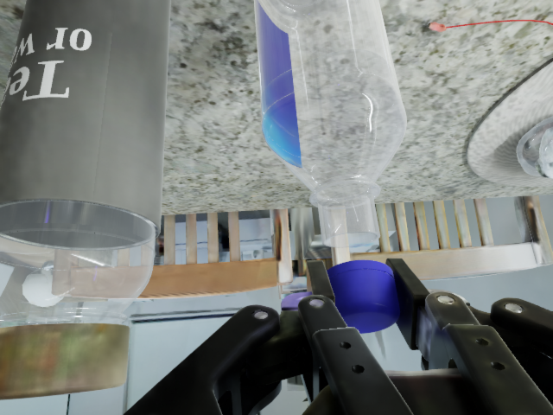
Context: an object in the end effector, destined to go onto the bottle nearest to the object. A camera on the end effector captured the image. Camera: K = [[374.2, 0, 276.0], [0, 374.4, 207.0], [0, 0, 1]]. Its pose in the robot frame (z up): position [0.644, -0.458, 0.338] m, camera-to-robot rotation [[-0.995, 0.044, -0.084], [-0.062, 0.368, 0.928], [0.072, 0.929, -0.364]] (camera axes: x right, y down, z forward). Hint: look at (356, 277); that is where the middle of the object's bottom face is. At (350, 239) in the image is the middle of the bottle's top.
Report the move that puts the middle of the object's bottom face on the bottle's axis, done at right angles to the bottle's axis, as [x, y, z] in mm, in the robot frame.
[0.1, -0.3, 0.0]
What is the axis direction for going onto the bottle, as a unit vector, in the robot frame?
[0.00, 0.00, -1.00]
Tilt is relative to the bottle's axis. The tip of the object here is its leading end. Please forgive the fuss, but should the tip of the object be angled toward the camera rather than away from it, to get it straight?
Yes
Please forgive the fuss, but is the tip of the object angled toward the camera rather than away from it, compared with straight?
No
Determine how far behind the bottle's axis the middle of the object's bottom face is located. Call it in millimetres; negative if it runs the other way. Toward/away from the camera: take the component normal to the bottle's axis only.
0.3
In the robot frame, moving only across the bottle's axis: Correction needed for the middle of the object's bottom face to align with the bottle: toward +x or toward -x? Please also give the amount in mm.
+x, 0.1 mm
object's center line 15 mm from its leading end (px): (361, 311)
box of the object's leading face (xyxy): [321, 259, 392, 292]
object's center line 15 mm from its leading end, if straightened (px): (362, 313)
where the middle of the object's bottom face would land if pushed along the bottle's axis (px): (351, 240)
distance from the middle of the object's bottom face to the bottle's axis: 0.3 mm
